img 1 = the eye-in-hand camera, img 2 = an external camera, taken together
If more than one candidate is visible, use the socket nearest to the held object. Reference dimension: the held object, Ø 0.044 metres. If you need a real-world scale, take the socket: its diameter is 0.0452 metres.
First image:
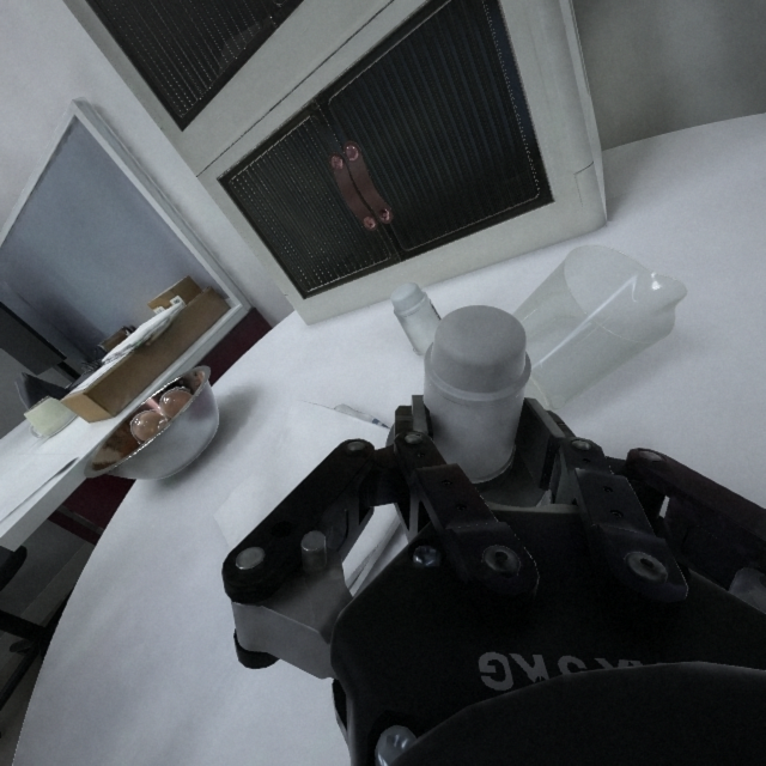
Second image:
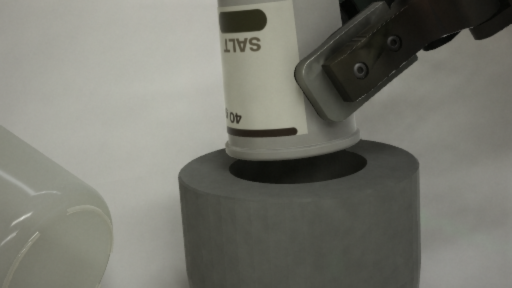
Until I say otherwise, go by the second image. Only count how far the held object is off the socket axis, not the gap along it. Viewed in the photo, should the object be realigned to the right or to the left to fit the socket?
Right
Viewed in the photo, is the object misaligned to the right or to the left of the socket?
Left
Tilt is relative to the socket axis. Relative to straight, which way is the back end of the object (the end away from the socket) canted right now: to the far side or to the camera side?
Far side
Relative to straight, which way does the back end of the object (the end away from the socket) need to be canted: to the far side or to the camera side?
Camera side
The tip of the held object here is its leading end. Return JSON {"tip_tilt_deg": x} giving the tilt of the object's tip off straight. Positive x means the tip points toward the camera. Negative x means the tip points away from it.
{"tip_tilt_deg": 3}
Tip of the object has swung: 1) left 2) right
2
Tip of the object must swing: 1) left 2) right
1
